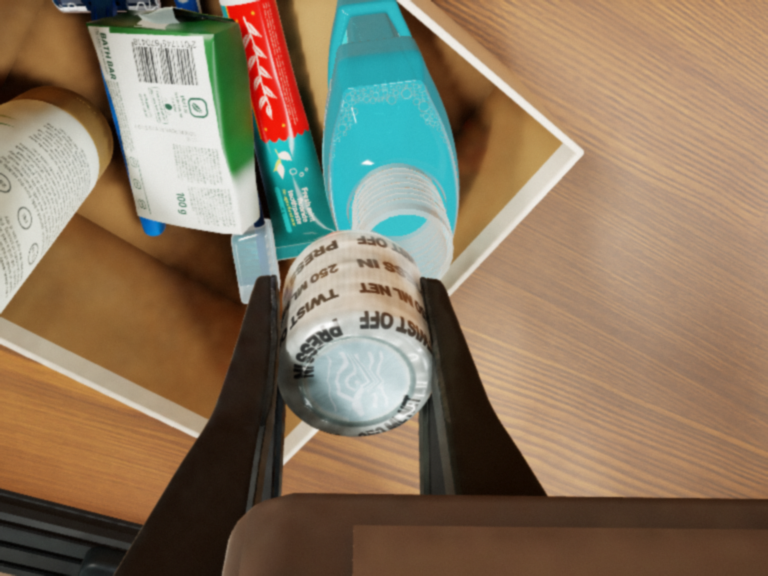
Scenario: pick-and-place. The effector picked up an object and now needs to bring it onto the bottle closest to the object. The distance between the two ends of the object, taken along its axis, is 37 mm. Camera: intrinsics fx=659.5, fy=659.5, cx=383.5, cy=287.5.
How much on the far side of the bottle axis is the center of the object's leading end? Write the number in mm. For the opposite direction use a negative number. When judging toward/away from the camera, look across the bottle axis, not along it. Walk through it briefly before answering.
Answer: Leading end at [353, 284], bottle at [404, 253]
Gap along the axis ≈ 2.8 mm
Pushed straight on, it lands at [353, 278]
Its miss has a component of 19.7 px away from the camera
Scale that way ≈ 3.58 px/mm
Offset = 19.7 / 3.58 = 5.5 mm
Answer: 5.5

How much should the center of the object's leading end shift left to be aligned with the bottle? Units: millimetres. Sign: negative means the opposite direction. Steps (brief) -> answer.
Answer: Leading end at [353, 284], bottle at [404, 253]
Gap along the axis ≈ 2.8 mm
Pushed straight on, it lands at [353, 278]
Its miss has a component of 53.4 px left
Scale that way ≈ 4.13 px/mm
Offset = 53.4 / 4.13 = 12.9 mm
Answer: -12.9
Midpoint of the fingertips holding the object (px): [356, 294]
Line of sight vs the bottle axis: 29 degrees
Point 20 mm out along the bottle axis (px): [412, 298]
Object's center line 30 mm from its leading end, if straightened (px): [356, 361]
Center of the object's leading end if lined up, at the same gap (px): [405, 259]
